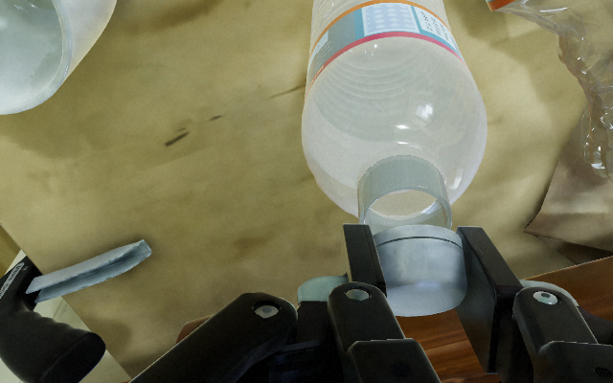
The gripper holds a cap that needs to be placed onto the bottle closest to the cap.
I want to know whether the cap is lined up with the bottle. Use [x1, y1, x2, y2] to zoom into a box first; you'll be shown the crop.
[320, 150, 510, 340]
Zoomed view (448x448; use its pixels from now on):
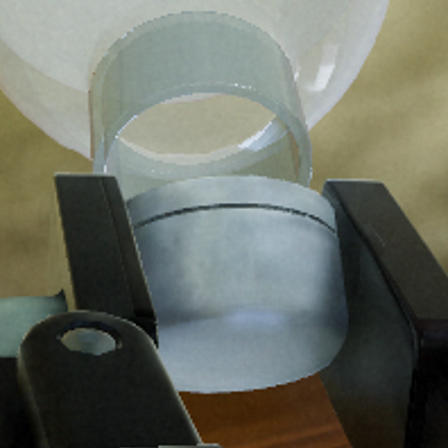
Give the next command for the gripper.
Swing the cap's rear end 25 deg toward the viewer, pivoting on its leading end. Then slide it straight on.
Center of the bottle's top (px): (202, 172)
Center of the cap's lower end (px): (214, 227)
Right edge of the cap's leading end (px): (335, 215)
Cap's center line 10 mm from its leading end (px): (223, 310)
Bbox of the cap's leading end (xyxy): [97, 173, 334, 274]
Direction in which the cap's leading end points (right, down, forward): [-0.01, -0.86, 0.51]
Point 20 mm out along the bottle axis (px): (218, 286)
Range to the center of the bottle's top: 17.8 cm
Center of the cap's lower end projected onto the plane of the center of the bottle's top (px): (206, 172)
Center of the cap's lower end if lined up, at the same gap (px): (210, 227)
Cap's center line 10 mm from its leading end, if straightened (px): (223, 287)
